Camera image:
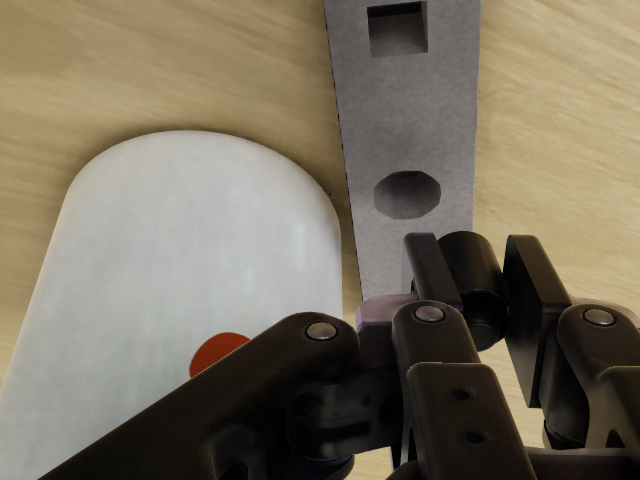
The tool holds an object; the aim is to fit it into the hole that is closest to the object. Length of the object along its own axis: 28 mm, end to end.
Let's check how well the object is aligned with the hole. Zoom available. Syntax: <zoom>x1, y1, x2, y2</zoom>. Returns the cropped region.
<zoom>260, 100, 640, 480</zoom>
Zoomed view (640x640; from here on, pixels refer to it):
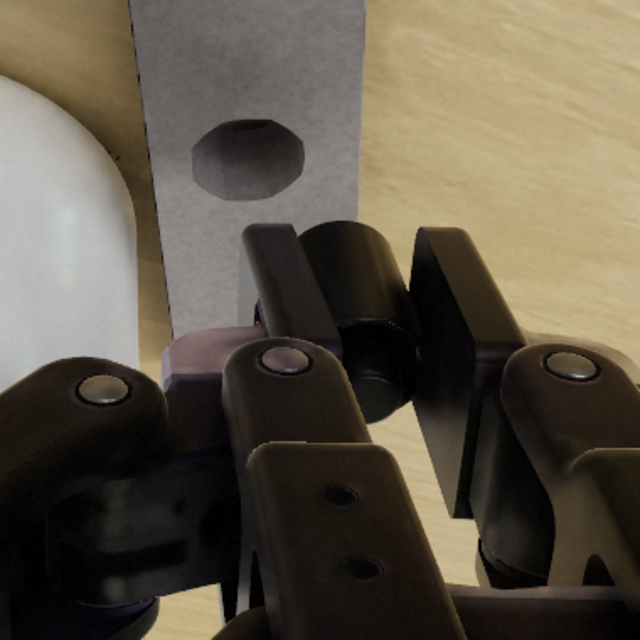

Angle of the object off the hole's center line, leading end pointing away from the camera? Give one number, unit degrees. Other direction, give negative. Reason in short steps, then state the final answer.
If it were straight, the object would be seen about 50° from end-on
It's seen about 39° from end-on
Its tail end leans 50 - 39 = 11° toward the camera, so its leading end points away from the camera
=> 11

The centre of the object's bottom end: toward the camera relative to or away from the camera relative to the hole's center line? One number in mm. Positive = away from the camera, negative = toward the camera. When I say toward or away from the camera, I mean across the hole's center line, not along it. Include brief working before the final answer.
Leading end at (337, 263), hole at (247, 161)
Gap along the axis ≈ 24.7 mm
Pushed straight in, it lands at (318, 144)
Its miss has a component of 7.4 px toward the camera
Scale that way ≈ 4.56 px/mm
Offset = 7.4 / 4.56 = 1.6 mm
=> -1.6

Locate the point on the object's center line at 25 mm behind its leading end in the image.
(361, 384)

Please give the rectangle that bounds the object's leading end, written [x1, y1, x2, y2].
[282, 218, 393, 305]

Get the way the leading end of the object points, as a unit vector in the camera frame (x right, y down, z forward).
[0.03, -0.60, 0.80]
